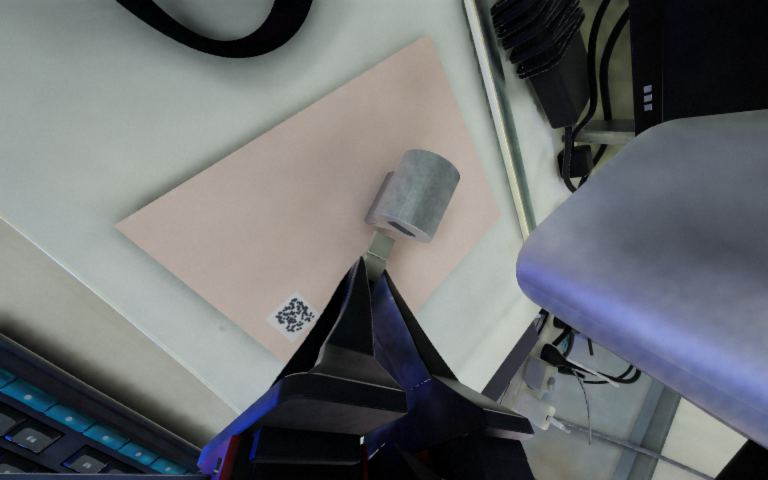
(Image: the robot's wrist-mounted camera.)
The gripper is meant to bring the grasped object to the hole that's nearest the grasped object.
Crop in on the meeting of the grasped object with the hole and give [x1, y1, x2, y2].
[340, 200, 440, 300]
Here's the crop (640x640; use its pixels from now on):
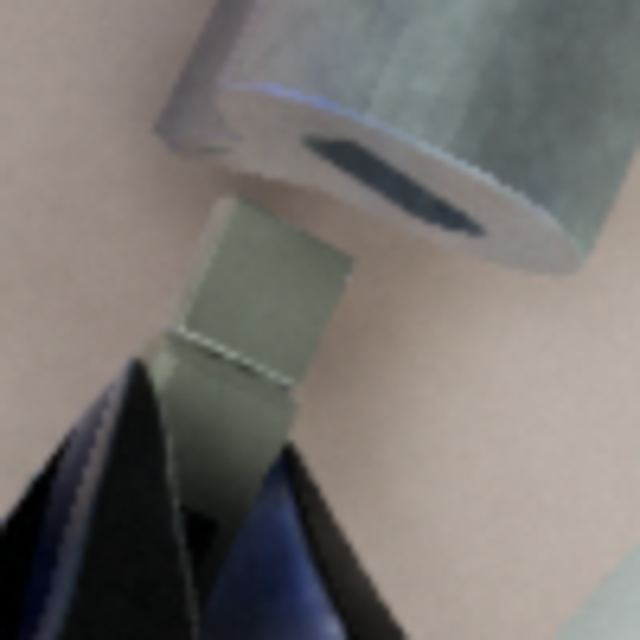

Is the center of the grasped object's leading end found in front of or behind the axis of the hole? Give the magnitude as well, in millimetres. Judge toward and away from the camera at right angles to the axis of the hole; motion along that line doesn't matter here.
Can't tell exactly from this view: somewhere between 10 mm in front and 2 mm behind. A closer look or another angle would help.

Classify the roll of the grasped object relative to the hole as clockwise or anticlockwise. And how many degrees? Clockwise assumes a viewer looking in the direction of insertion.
12.0° anticlockwise

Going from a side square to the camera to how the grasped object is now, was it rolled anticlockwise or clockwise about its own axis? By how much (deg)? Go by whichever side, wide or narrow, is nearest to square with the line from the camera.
19.3° clockwise

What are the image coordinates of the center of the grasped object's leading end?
(288, 227)

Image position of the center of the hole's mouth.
(394, 186)

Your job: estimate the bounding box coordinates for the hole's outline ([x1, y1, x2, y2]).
[301, 136, 489, 236]

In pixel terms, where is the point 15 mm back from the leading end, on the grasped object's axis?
(212, 393)

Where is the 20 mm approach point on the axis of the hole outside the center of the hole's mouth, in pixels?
(290, 405)

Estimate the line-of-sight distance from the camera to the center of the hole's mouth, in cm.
13.4 cm

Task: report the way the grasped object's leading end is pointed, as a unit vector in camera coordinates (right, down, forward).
[0.41, -0.90, 0.14]

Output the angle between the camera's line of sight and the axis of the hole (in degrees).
78.4

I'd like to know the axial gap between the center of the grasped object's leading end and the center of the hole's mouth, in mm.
7

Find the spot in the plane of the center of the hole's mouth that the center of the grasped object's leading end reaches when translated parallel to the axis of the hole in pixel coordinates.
(324, 153)

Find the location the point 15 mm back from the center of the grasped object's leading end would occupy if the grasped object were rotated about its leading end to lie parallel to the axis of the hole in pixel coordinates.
(208, 391)
